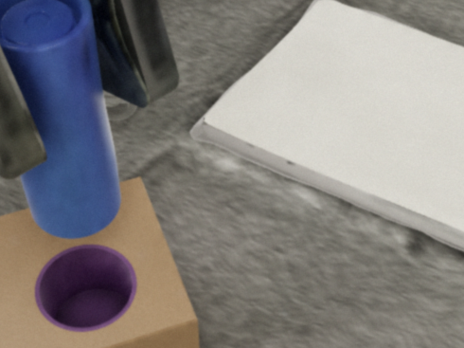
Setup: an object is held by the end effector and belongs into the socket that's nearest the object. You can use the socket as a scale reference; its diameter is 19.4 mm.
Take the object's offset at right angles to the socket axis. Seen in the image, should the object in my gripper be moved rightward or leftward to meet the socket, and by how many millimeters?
Leftward, 1.8 mm
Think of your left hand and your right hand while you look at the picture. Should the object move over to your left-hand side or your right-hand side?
It should move over to the left-hand side.
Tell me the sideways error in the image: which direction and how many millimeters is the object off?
Right, 1.8 mm
